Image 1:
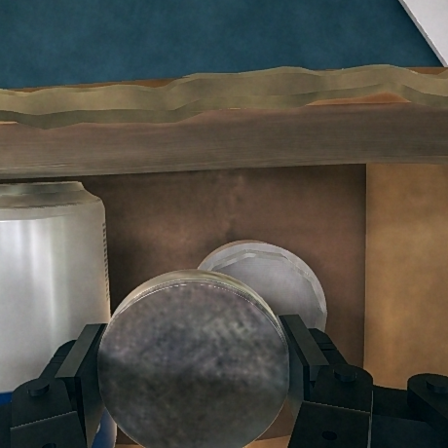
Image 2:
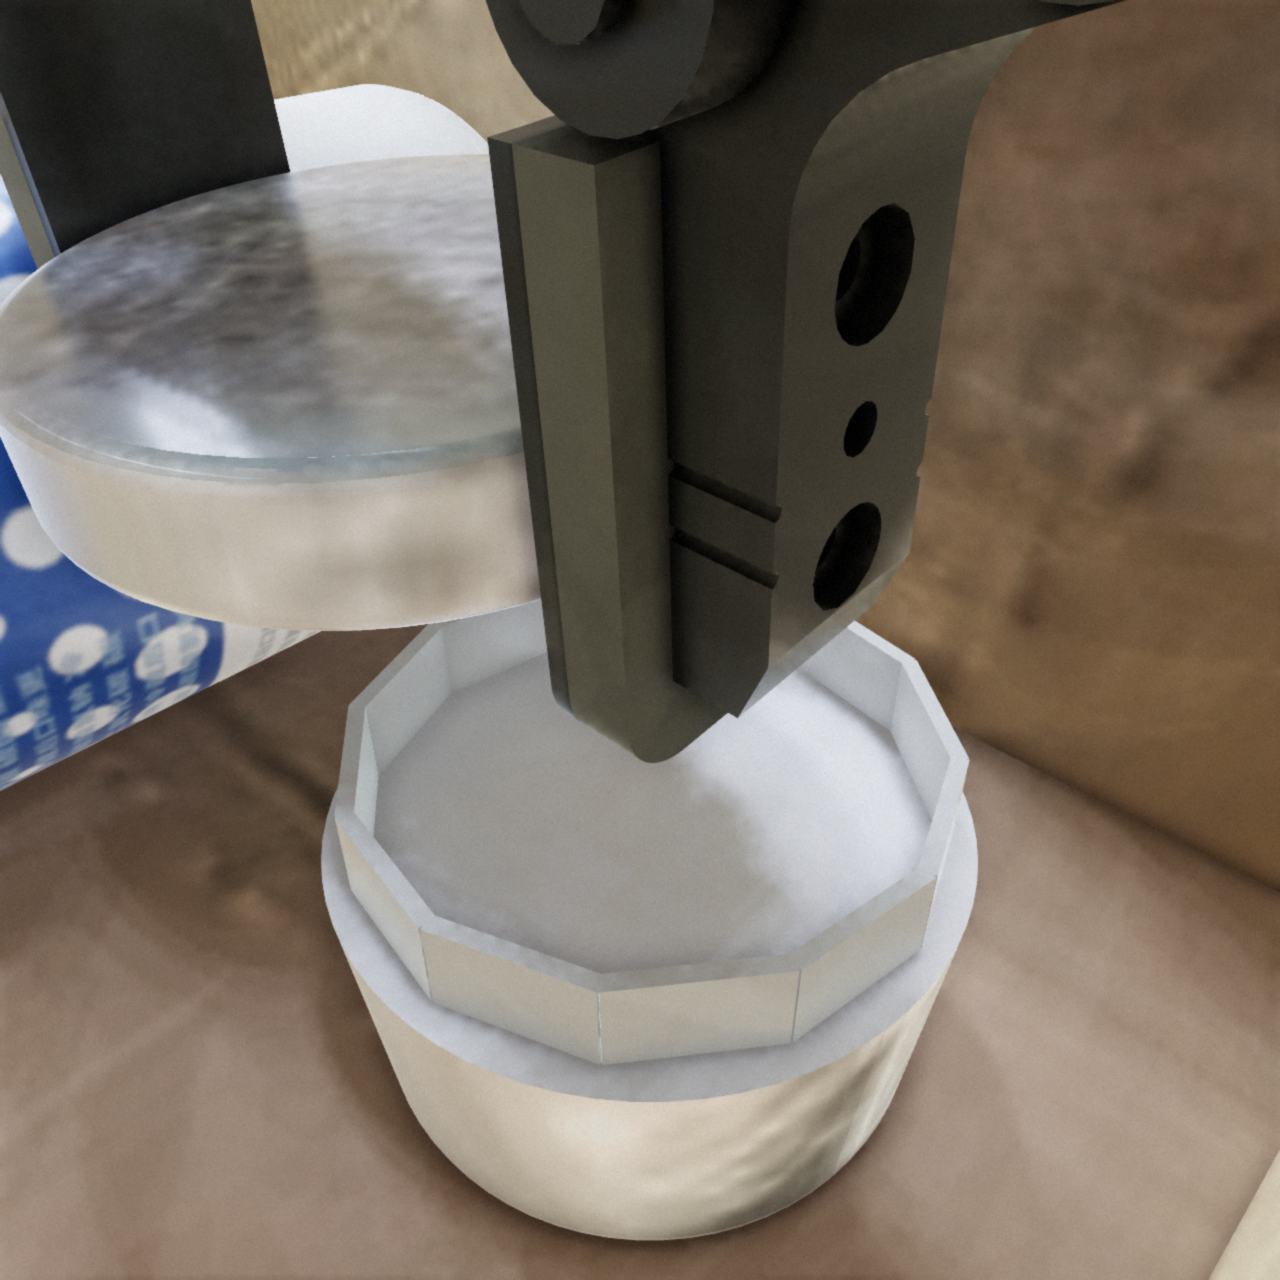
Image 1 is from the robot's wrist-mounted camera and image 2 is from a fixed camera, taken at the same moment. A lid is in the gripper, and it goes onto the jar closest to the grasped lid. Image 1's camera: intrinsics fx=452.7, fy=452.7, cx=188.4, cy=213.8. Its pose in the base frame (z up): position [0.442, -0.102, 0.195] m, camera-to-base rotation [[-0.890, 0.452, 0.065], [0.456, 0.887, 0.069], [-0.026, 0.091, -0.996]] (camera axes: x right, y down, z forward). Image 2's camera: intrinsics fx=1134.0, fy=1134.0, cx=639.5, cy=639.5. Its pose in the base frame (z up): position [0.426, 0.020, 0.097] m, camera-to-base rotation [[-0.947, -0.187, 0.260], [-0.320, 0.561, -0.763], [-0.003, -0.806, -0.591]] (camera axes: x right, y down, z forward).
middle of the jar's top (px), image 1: (256, 321)
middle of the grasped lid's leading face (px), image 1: (193, 355)
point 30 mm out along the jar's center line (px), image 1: (269, 355)
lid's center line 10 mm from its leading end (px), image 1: (193, 371)
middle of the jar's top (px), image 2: (650, 731)
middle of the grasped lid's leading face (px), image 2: (417, 413)
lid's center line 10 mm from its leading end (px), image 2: (395, 290)
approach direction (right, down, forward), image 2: [0.00, 0.81, 0.59]
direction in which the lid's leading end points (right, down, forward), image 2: [0.04, 0.77, 0.64]
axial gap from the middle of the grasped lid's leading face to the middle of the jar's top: 21.6 mm
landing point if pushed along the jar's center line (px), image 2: (446, 634)
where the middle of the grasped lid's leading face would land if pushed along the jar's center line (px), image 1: (194, 331)
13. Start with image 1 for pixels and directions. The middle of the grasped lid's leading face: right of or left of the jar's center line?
left
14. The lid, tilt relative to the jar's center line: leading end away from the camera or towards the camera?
towards
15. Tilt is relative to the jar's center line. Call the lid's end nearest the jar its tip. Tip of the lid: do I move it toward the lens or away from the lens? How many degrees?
Away from the lens, 4°
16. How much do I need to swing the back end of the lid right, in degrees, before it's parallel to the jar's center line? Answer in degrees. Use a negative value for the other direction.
0
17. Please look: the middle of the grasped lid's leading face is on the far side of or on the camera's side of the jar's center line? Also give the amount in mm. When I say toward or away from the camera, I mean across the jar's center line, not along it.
0.1 mm to the far side
